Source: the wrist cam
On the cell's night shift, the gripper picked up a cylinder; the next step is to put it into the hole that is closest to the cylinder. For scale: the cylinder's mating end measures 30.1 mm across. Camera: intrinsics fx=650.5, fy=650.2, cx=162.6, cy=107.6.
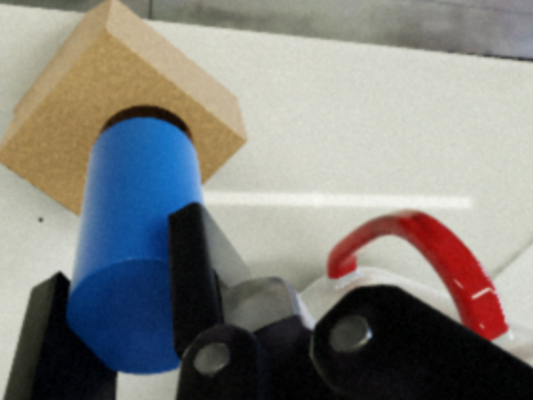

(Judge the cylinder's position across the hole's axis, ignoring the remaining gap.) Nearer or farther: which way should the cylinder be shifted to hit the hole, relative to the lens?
Farther
